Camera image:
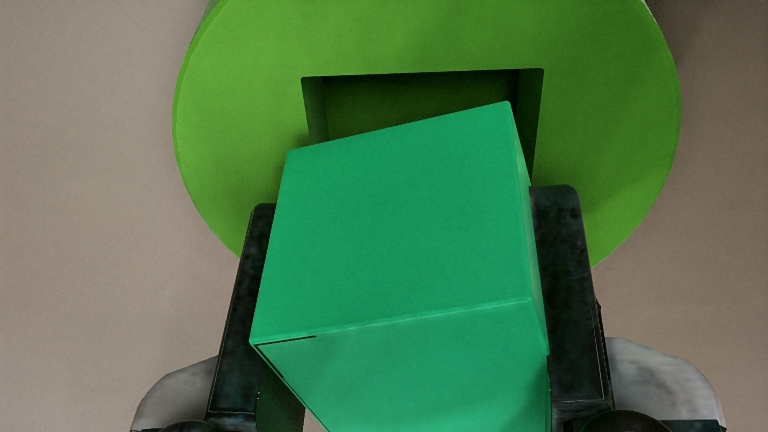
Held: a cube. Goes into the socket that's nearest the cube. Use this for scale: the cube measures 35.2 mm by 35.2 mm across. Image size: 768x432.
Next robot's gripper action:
Swing the cube's rear end 5° toward the camera, pivoting on its leading end. Roll it 15° clockwise, as seen from its rear end. Shift the cube 5.0 mm toward the camera. Then slide it straight in.
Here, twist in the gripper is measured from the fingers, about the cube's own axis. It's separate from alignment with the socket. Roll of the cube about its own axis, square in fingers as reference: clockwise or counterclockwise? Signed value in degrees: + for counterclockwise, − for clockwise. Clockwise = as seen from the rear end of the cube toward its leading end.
9
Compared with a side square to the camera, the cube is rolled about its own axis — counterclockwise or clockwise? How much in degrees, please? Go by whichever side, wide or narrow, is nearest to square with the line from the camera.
Counterclockwise, 17°
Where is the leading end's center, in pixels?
(425, 202)
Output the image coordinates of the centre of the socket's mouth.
(423, 167)
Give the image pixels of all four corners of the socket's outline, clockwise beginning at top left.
(300, 76), (544, 67), (524, 242), (326, 247)
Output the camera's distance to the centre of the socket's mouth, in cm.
11.6 cm
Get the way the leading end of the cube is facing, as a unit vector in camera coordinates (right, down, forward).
[0.05, -0.74, 0.67]
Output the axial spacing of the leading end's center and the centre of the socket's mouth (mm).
3.1 mm
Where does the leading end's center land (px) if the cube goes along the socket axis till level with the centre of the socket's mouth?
(424, 190)
